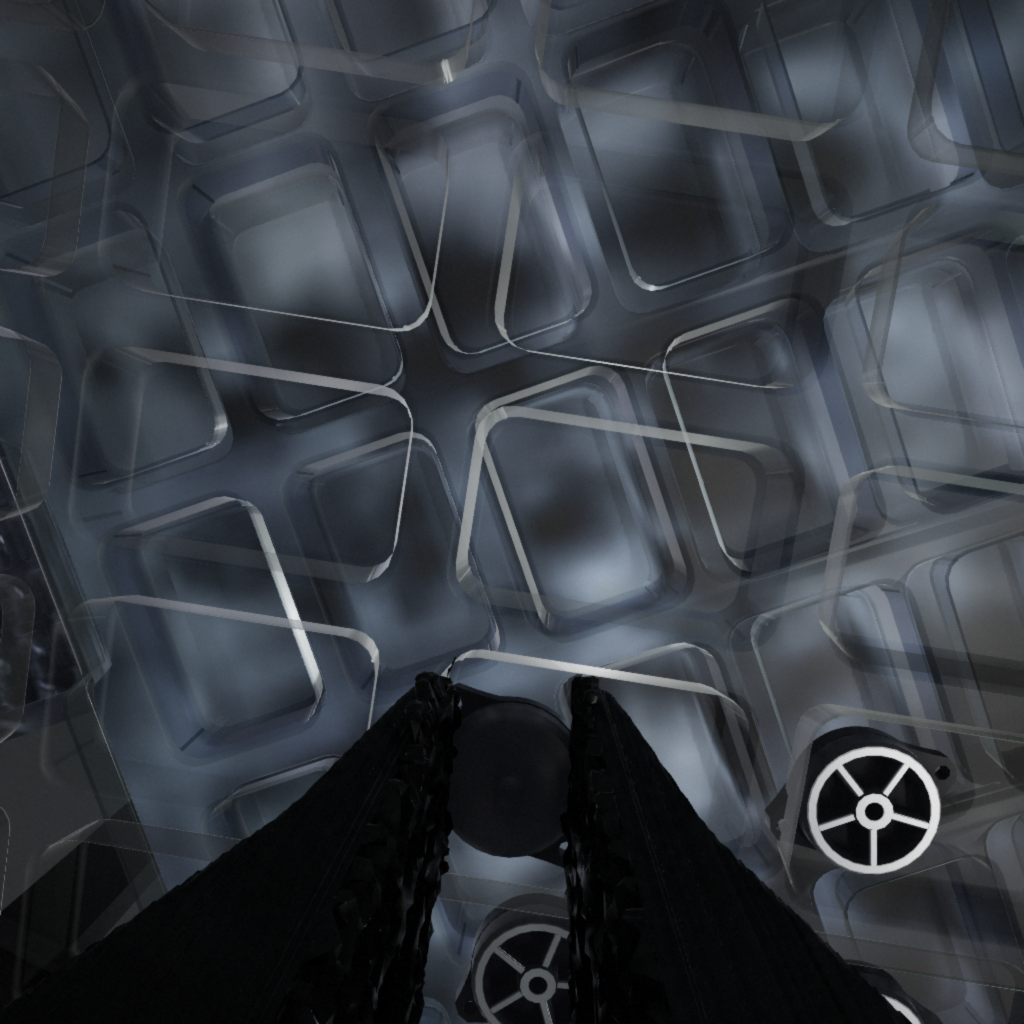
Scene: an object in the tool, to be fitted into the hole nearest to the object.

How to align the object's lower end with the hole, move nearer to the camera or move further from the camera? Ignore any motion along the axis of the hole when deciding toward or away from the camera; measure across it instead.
further
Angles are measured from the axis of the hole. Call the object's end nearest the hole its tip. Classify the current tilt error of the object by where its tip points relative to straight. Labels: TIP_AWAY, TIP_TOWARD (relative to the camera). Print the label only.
TIP_AWAY
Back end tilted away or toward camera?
toward
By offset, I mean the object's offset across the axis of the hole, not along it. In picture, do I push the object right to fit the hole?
Yes
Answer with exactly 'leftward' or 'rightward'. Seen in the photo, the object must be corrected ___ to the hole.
rightward
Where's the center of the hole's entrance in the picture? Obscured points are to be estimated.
x=583, y=774
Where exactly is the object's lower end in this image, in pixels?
x=510, y=770
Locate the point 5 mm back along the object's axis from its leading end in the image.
x=509, y=782
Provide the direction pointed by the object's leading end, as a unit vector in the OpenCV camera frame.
[0.02, 0.03, 1.00]
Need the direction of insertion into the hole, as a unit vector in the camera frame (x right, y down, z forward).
[0.02, -0.07, 1.00]
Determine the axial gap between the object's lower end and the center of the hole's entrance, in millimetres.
1 mm
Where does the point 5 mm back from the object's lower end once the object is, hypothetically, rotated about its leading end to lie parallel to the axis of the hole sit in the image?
x=509, y=786
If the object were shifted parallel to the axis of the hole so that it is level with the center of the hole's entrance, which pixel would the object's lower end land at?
x=510, y=766
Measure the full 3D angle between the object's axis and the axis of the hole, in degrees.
5°
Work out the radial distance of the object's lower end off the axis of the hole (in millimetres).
10 mm
